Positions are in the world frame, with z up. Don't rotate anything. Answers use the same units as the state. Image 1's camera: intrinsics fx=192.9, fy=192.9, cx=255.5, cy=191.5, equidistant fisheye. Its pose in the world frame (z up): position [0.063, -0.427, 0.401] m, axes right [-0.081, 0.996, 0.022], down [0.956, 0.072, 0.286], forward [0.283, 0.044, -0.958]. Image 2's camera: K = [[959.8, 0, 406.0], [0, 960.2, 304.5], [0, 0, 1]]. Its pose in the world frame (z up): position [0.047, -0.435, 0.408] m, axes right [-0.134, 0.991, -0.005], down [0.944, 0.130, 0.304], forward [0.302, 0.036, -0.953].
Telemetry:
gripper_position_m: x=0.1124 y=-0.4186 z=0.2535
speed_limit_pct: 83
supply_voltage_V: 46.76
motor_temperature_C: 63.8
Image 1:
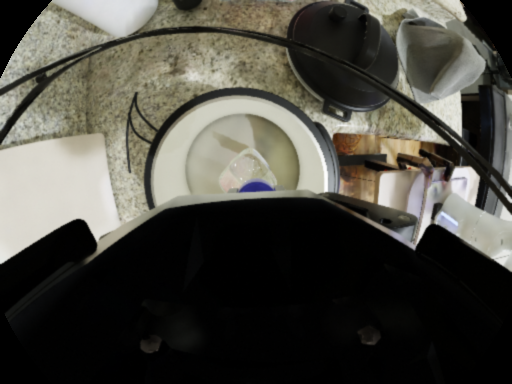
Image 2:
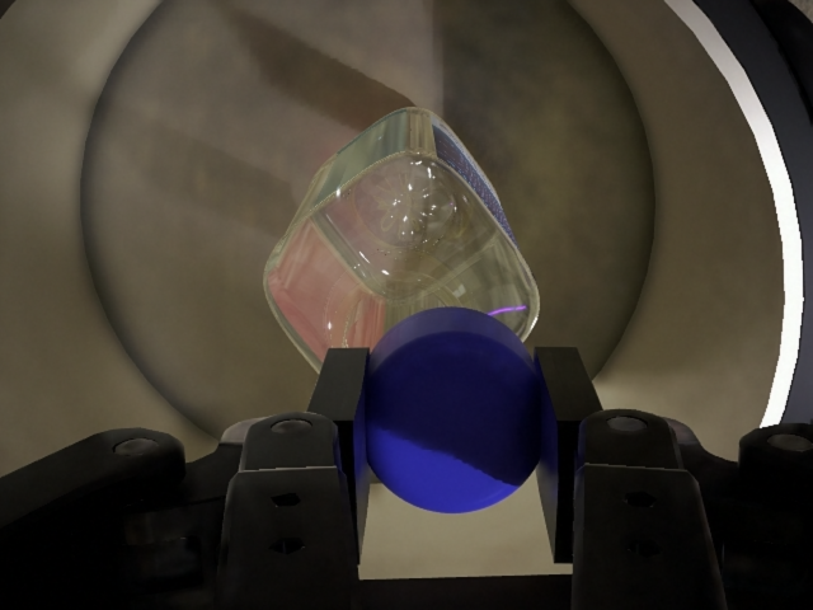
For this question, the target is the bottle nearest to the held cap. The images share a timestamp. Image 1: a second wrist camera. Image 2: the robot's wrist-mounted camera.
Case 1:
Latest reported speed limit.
83%
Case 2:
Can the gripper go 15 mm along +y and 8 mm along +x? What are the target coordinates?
x=0.1204 y=-0.4036 z=0.2535
